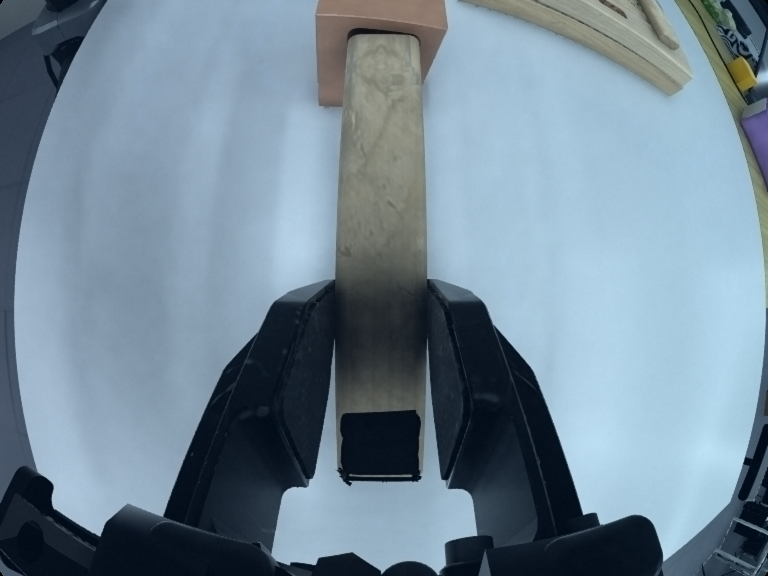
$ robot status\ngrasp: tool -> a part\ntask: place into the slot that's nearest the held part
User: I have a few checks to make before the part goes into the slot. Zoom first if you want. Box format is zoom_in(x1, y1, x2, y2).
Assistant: zoom_in(200, 0, 560, 360)
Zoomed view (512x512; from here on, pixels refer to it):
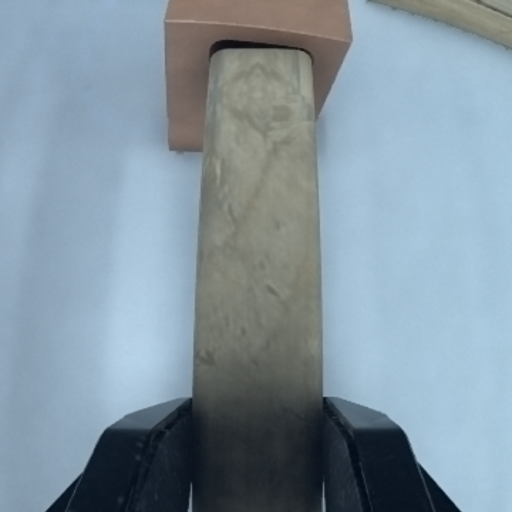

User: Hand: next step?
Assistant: Roll the part 8 degrees clockwise, as seen from its back end. Then guide it straight in.

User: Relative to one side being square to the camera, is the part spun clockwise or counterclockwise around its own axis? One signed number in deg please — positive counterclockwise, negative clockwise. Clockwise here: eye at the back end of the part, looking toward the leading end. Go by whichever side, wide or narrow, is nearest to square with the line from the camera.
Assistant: 0

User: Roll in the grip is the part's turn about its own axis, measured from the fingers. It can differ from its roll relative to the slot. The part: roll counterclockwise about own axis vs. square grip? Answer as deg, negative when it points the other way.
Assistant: -2

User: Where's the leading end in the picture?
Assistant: (260, 60)

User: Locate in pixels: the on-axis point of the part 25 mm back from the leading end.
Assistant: (259, 135)

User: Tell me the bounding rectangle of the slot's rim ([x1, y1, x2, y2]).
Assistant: [208, 39, 313, 78]

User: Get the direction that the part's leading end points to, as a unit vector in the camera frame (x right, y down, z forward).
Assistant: [0.01, -1.00, 0.05]

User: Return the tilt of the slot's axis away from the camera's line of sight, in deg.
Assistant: 44 degrees

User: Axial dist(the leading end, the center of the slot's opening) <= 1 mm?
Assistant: Yes

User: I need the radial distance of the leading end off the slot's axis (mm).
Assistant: 0.2 mm
